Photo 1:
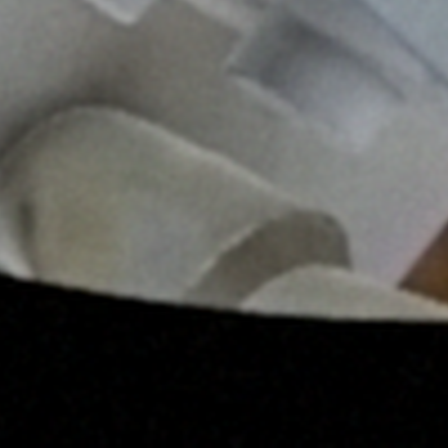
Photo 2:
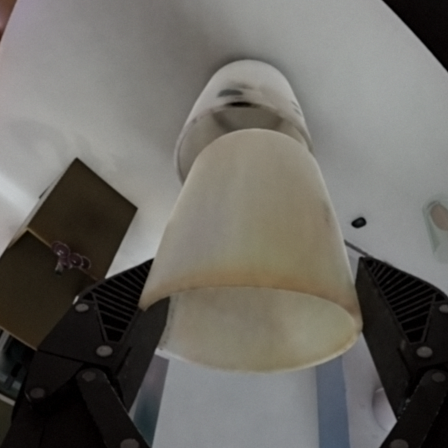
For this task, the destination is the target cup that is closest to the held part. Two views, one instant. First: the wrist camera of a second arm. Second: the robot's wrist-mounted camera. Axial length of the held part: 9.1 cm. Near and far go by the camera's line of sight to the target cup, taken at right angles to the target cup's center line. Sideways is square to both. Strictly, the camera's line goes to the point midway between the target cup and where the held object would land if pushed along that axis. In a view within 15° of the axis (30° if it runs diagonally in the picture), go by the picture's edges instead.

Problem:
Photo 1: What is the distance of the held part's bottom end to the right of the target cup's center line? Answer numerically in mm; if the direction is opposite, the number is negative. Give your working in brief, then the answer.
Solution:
Leading end at x=277, y=352, target cup at x=260, y=315
Gap along the axis ≈ 14.9 mm
Pushed straight in, it lands at x=241, y=329
Its miss has a component of 22.0 px to the left
Scale that way ≈ 3.06 px/mm
Offset = 22.0 / 3.06 = 7.2 mm
Final answer: -7.2
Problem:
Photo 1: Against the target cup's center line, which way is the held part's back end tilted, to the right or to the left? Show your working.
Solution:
Leading end at x=277, y=352
10 mm back along its center line: x=302, y=366
If it were straight, that would be at x=302, y=367
The difference has a component of 1.4 px to the right
At about 3.12 px/mm, that's 1.4 / 3.12 = 0.4 mm
Its back end leans asin(0.4 / 10) = 2° that way, so its leading end points to the left
Final answer: right
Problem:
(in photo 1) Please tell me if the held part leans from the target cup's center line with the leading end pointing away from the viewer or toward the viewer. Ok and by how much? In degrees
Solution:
1 degree away
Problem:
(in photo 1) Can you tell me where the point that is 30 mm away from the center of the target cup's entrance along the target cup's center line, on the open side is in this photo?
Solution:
x=333, y=360
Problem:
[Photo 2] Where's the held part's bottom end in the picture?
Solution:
x=255, y=178
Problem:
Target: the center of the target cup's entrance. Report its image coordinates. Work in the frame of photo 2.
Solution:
x=244, y=167
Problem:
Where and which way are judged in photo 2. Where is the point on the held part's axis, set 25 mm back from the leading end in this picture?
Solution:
x=254, y=213
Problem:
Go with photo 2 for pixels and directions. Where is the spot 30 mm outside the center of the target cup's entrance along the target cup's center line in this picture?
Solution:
x=241, y=202
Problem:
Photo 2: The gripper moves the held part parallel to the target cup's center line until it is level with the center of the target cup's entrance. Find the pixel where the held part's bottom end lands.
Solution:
x=256, y=162
